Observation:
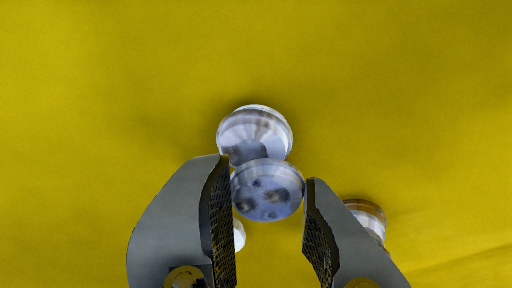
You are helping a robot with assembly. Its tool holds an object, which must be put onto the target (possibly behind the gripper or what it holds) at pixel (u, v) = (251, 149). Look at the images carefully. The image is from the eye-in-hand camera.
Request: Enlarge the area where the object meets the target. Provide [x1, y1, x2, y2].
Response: [170, 70, 360, 260]
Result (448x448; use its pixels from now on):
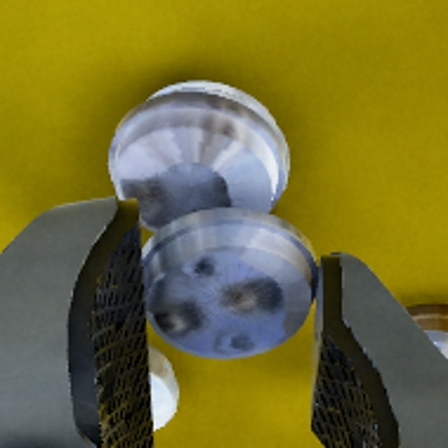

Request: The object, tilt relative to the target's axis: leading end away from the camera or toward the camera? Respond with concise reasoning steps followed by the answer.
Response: Leading end at [226, 271]
10 mm back along its center line: [229, 324]
If it were straight, that would be at [218, 325]
The difference has a component of 2.2 px toward the camera
At about 4.73 px/mm, that's 2.2 / 4.73 = 0.5 mm
Its back end leans asin(0.5 / 10) = 3° that way, so its leading end points away from the camera
Answer: Away

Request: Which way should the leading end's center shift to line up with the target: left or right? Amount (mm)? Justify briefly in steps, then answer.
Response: Leading end at [226, 271], target at [192, 188]
Gap along the axis ≈ 7.9 mm
Pushed straight on, it lands at [231, 231]
Its miss has a component of 45.6 px right
Scale that way ≈ 6.88 px/mm
Offset = 45.6 / 6.88 = 6.6 mm
Answer: Left, 6.6 mm

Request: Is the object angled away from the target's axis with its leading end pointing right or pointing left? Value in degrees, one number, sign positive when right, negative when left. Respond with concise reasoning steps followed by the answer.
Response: Leading end at [226, 271]
10 mm back along its center line: [229, 324]
If it were straight, that would be at [218, 325]
The difference has a component of 11.2 px right
At about 7.37 px/mm, that's 11.2 / 7.37 = 1.5 mm
Its back end leans asin(1.5 / 10) = 9° that way, so its leading end points left
Answer: -9

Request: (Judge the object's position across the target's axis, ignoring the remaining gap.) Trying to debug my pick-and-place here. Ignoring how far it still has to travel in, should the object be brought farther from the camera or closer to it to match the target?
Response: Closer

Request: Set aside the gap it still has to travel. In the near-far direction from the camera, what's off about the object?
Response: It's too far from the camera.

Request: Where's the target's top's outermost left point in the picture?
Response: [112, 175]

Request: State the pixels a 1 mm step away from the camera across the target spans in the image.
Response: 5.0

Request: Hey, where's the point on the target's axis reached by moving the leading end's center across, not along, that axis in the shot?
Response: [185, 227]
